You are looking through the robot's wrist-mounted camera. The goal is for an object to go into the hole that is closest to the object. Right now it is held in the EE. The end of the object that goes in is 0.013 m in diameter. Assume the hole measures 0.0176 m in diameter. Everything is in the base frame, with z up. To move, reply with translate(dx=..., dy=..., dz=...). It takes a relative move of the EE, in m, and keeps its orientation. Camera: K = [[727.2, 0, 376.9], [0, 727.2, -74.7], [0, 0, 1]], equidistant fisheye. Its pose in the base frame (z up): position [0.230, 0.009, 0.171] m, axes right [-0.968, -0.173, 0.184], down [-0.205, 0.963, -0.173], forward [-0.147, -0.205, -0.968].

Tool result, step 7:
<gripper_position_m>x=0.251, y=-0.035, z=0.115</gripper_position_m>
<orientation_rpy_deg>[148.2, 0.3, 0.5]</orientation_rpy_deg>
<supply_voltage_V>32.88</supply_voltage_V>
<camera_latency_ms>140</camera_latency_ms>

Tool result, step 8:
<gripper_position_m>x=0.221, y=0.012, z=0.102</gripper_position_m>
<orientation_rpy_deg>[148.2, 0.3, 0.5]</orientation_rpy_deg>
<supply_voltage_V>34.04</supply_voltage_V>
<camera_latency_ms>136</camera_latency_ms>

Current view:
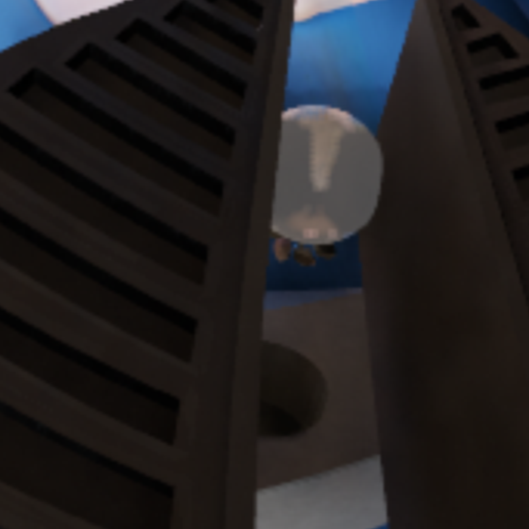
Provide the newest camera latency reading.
136 ms

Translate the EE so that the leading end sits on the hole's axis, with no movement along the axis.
translate(dx=0.000, dy=0.000, dz=0.000)
